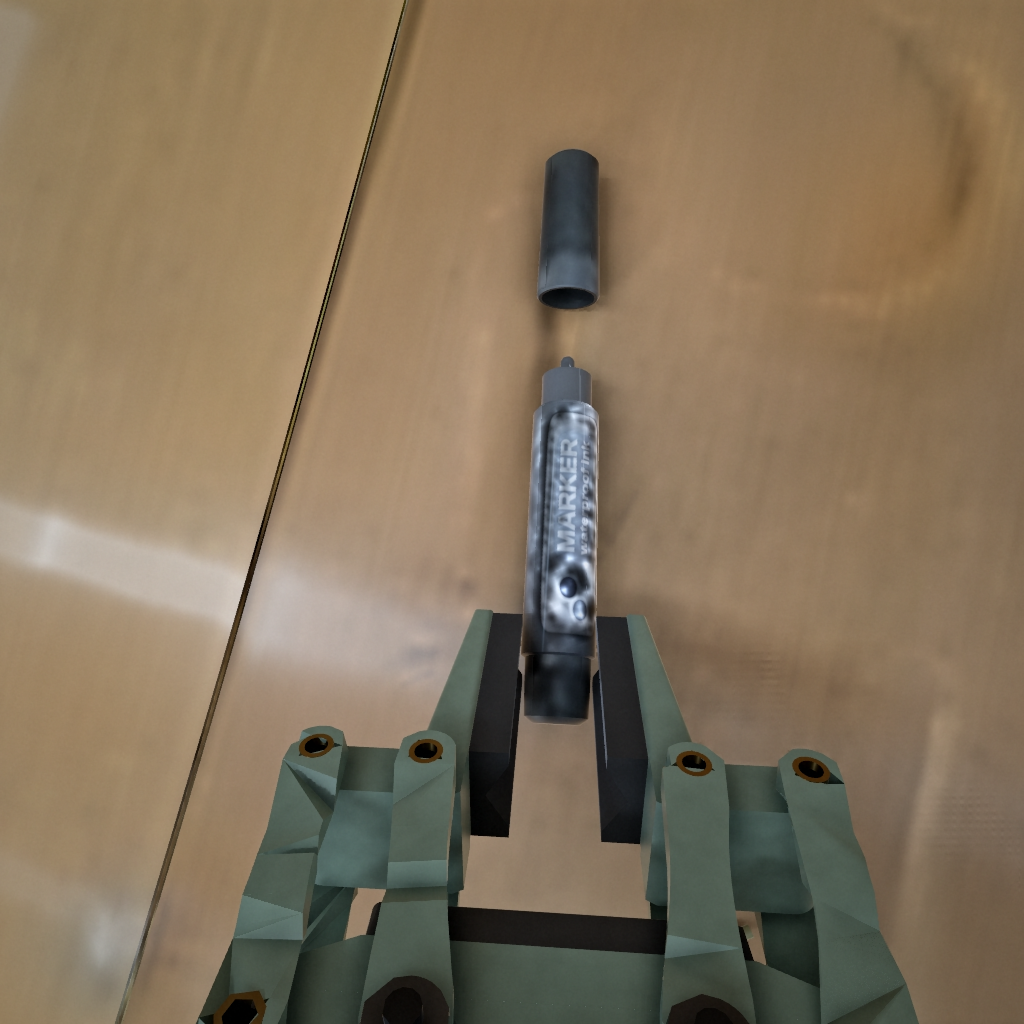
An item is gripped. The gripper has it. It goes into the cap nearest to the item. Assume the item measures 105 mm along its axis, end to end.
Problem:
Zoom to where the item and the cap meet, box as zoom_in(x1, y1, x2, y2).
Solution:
zoom_in(440, 210, 760, 530)
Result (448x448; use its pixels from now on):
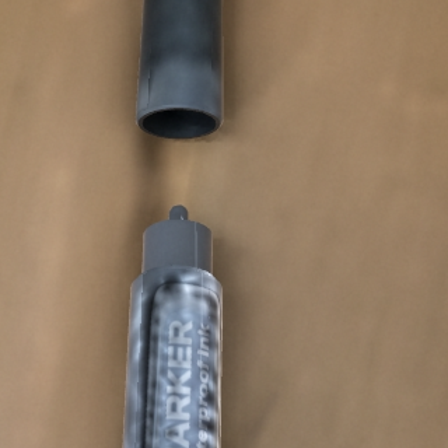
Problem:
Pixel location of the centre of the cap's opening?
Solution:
(179, 124)
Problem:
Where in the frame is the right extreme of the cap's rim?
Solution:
(216, 124)
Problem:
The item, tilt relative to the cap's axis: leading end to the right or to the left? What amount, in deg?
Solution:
0°
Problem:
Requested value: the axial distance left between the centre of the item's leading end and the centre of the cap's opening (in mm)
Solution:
19.2
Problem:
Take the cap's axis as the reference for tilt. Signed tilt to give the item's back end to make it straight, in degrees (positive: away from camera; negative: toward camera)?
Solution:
+14°
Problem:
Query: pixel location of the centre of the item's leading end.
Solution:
(178, 206)
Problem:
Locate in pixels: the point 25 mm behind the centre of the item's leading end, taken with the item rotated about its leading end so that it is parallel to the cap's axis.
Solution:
(175, 321)
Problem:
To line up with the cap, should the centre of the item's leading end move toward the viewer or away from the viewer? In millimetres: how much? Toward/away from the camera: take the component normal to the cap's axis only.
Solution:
3.0 mm away
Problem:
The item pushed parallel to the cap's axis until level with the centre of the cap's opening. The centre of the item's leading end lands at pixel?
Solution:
(181, 118)
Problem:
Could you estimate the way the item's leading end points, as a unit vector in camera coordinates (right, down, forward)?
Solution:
[0.05, -0.95, 0.31]
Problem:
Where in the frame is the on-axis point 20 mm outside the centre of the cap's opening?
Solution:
(176, 213)
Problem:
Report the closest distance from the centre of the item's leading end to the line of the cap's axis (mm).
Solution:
3.0
